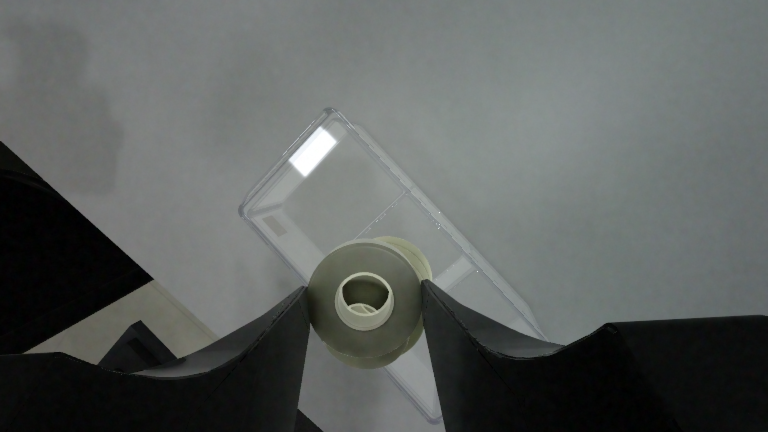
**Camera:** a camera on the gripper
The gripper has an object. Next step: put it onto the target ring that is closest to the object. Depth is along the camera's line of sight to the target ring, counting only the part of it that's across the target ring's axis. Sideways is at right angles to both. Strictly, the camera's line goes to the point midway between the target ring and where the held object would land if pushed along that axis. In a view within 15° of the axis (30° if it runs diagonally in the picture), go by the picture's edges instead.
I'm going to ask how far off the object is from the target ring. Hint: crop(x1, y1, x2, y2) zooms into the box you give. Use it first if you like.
crop(190, 140, 460, 410)
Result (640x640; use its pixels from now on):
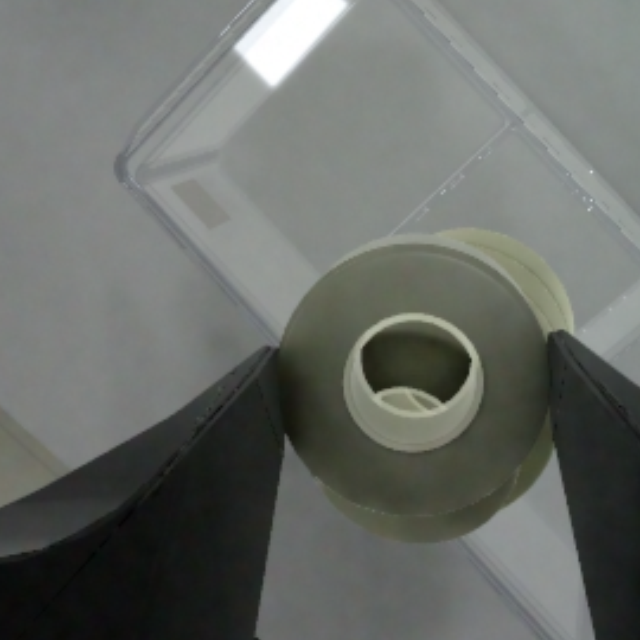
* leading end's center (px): (416, 356)
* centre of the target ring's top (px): (406, 442)
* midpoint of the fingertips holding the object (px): (411, 330)
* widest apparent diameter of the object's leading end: 248 px
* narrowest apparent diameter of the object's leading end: 243 px
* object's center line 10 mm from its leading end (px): (414, 370)
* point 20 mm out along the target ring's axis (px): (378, 494)
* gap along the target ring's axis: 0.76 cm
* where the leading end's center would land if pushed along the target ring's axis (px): (425, 341)

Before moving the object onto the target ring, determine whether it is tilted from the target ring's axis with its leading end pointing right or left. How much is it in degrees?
7° left

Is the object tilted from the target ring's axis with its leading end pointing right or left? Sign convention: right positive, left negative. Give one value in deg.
-7

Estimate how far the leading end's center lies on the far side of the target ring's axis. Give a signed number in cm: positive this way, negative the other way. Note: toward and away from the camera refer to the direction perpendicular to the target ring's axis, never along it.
-2.15

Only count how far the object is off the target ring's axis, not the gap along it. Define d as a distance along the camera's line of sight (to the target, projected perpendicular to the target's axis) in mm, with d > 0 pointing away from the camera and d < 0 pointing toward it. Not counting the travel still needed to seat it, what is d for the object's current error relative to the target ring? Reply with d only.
-21.5

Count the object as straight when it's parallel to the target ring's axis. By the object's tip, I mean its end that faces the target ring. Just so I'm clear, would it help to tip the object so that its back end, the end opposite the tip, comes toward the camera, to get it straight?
No

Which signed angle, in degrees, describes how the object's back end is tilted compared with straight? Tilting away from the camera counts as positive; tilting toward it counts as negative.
-13°
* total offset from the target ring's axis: 2.25 cm
